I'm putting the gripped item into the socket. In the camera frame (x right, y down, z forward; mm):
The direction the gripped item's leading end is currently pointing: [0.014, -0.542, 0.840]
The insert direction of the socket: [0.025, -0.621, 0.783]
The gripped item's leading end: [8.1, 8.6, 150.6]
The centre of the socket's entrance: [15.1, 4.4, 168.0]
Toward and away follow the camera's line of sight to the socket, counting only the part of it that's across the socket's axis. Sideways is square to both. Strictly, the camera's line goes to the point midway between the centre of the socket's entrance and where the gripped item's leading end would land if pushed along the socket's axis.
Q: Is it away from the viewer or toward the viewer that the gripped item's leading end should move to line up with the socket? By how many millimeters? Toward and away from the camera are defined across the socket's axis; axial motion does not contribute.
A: away, 8.0 mm
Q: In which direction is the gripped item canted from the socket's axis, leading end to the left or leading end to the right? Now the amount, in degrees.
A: left, 1°
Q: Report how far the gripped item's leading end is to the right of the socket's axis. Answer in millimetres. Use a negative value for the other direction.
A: -5.9
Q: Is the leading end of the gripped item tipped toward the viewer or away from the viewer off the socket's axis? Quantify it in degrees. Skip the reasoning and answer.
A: away, 6°
